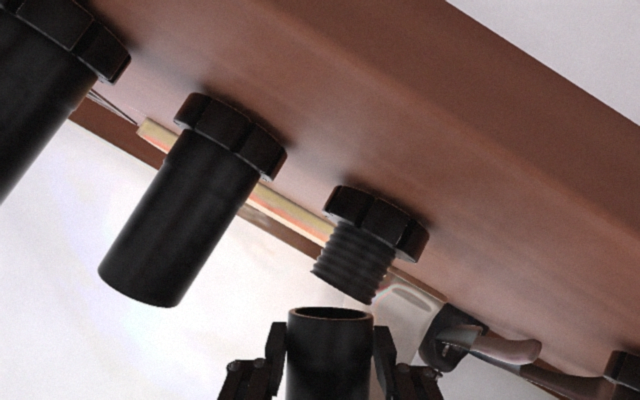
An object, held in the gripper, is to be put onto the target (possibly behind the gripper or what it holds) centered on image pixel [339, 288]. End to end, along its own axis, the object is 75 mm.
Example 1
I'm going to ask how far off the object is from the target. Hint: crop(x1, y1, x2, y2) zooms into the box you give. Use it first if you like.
crop(190, 170, 420, 400)
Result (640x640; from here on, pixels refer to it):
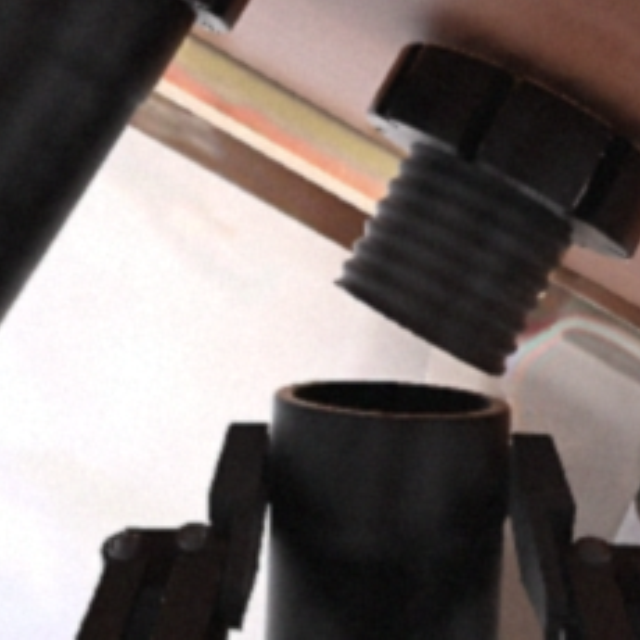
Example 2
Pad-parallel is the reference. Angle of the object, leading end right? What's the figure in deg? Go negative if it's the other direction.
0
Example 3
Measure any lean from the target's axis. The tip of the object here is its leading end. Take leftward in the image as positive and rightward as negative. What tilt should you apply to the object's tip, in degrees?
-27°
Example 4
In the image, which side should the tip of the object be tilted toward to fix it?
Right
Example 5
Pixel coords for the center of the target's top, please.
[415, 328]
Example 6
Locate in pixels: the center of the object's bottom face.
[391, 396]
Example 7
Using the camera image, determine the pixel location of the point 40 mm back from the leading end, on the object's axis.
[381, 634]
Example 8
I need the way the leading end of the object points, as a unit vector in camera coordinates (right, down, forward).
[0.05, -0.98, 0.17]
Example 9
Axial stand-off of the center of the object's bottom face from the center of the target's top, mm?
12.6 mm
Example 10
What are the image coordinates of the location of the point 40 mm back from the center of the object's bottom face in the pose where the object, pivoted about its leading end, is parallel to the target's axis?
[281, 601]
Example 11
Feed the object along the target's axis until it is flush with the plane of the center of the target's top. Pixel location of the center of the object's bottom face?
[425, 334]
